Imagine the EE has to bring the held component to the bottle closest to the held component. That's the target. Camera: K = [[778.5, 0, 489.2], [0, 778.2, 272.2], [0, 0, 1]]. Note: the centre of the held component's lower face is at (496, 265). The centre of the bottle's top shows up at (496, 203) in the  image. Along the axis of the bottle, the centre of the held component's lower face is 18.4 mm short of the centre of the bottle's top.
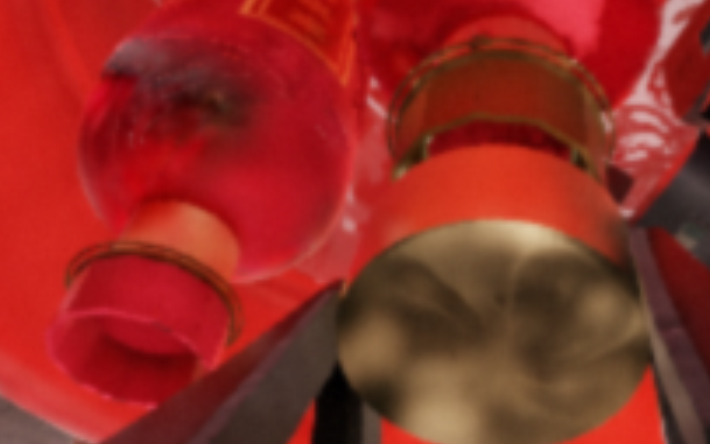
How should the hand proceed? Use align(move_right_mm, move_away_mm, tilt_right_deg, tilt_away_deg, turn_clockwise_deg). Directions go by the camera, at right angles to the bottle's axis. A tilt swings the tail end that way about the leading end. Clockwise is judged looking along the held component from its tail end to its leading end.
align(-0.6, 2.0, 0, 9, 0)
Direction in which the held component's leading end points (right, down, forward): [0.03, -0.61, 0.79]
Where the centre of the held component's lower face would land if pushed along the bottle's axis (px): (500, 195)
